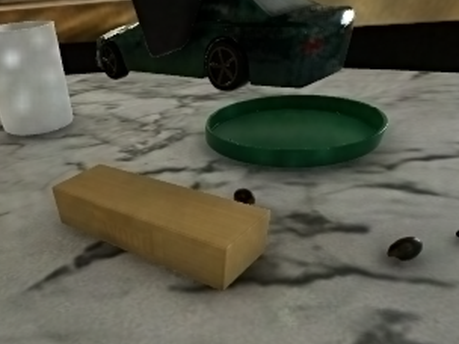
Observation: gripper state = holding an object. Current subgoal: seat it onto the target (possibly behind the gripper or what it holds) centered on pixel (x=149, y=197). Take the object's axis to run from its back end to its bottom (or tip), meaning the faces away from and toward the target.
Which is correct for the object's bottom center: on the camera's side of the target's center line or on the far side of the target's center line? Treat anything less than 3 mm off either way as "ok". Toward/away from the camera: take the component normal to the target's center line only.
Far side
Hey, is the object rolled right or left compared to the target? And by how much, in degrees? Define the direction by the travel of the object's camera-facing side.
6.4° left
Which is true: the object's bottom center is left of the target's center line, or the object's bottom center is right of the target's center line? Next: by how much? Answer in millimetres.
13.8 mm right
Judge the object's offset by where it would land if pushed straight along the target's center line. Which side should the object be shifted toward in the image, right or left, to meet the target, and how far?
Left, 13.8 mm
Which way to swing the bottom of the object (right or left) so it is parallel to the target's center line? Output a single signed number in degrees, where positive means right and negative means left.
-1.0
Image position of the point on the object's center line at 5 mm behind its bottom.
(189, 52)
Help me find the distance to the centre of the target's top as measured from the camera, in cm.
12.8 cm
